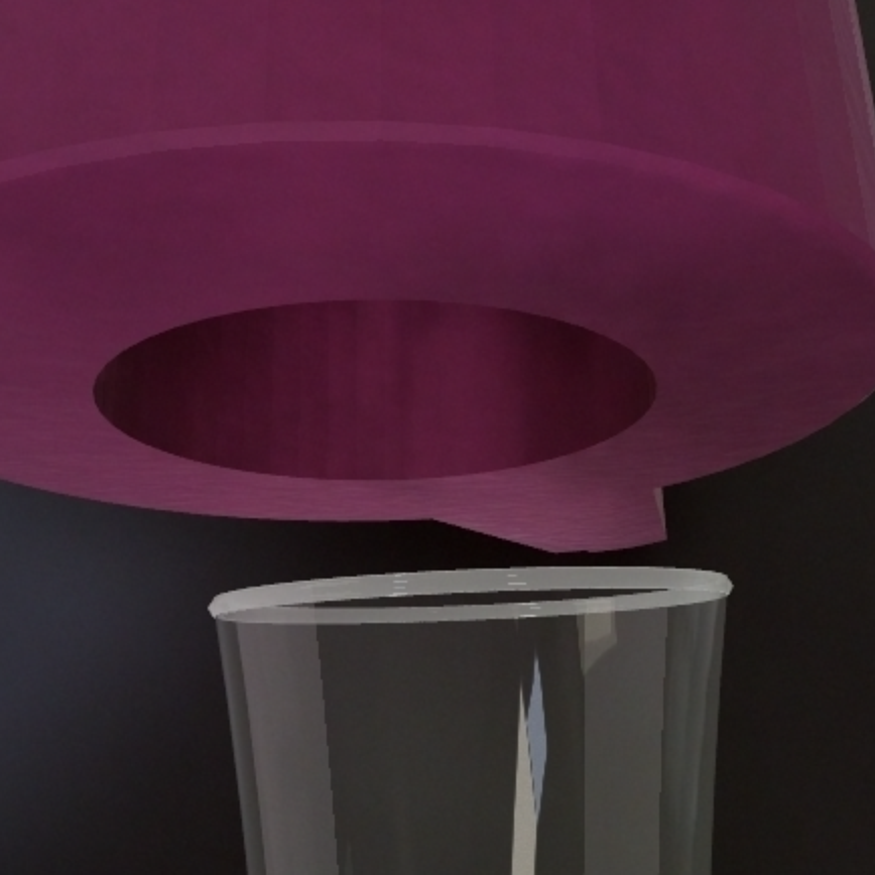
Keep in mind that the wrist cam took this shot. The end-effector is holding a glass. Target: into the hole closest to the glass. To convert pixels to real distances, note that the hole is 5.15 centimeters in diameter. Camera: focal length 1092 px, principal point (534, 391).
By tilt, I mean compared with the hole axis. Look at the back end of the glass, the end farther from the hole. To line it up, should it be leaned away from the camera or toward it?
Toward it
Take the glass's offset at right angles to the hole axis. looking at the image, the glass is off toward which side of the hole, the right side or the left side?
the right side
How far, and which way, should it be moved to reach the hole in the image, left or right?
8 mm left
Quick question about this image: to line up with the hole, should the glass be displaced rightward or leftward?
It should be displaced leftward.
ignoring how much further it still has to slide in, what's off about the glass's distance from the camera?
it's too far
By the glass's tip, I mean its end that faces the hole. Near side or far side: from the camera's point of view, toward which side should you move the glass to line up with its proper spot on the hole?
Near side
